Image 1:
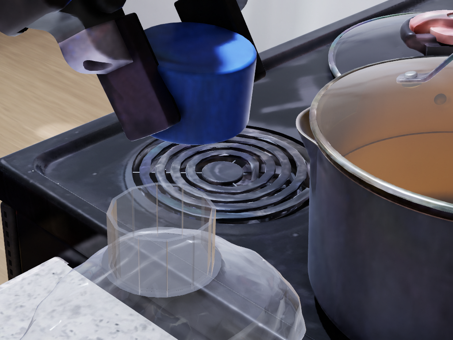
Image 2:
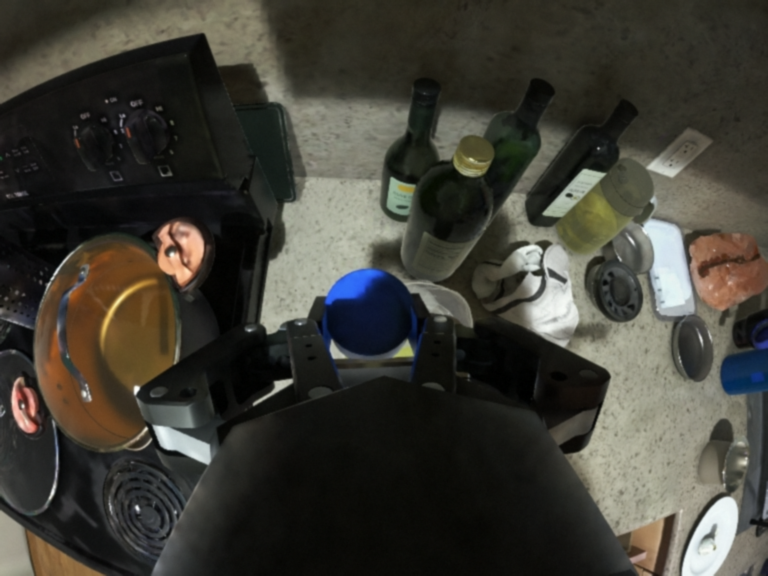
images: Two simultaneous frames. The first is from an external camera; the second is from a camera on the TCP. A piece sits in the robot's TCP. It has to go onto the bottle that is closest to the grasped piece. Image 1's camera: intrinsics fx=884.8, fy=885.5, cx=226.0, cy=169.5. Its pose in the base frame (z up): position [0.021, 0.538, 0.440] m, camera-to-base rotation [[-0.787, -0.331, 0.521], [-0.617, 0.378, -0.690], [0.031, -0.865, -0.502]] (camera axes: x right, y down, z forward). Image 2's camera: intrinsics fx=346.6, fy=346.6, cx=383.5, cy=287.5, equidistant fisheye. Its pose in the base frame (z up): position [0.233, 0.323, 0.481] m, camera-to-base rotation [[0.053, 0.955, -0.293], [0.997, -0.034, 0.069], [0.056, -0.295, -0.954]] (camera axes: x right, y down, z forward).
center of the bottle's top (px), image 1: (161, 210)
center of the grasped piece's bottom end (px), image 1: (188, 115)
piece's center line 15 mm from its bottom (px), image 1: (191, 76)
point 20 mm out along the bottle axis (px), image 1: (161, 158)
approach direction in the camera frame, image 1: [-0.03, 0.86, 0.50]
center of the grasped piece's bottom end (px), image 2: (369, 325)
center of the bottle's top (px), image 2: (410, 313)
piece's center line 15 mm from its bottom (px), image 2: (369, 316)
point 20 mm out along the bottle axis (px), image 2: (415, 305)
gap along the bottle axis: 22.2 mm
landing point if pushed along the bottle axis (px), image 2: (369, 332)
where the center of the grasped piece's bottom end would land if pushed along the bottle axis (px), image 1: (187, 170)
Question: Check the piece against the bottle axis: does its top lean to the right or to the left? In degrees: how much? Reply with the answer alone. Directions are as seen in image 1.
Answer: 3° right
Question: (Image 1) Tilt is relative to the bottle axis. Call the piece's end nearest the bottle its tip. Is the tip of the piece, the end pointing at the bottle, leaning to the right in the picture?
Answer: No
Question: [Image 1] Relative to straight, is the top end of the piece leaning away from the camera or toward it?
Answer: It leans 2 degrees toward the camera.
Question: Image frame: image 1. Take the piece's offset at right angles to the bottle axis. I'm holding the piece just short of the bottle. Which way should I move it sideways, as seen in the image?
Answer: Left.
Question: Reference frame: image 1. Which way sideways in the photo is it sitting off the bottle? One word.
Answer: right
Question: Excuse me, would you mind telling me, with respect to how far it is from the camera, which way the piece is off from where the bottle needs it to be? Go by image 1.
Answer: Too far from the camera
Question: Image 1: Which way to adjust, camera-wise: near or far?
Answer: Near.
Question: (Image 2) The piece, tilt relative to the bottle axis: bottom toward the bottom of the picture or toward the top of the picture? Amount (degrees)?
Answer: 4° down
